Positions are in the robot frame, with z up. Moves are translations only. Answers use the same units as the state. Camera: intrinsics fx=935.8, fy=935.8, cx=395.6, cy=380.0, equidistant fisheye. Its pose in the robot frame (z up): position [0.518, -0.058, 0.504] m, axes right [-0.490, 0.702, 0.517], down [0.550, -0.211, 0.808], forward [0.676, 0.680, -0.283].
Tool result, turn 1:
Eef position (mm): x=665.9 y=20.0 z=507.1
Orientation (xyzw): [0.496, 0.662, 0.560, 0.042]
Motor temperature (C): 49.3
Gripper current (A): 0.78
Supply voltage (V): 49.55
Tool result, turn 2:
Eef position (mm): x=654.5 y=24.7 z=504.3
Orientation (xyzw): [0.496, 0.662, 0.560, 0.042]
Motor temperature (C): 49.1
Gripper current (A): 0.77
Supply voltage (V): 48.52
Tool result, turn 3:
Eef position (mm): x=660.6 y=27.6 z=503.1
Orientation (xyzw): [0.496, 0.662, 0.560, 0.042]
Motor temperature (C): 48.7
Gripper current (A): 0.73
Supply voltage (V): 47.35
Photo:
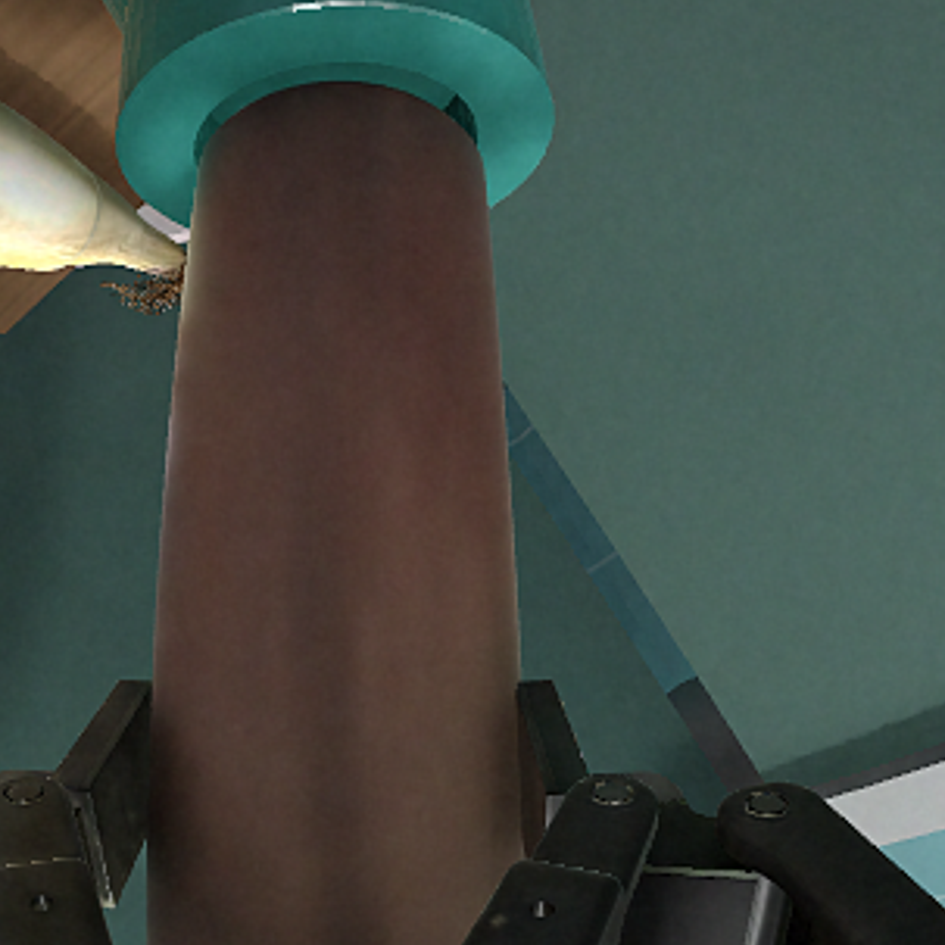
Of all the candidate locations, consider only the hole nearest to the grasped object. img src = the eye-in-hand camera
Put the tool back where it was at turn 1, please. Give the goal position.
x=665.9 y=20.0 z=507.1
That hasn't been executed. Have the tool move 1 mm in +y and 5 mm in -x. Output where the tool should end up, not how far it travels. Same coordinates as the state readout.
x=655.6 y=28.6 z=503.1
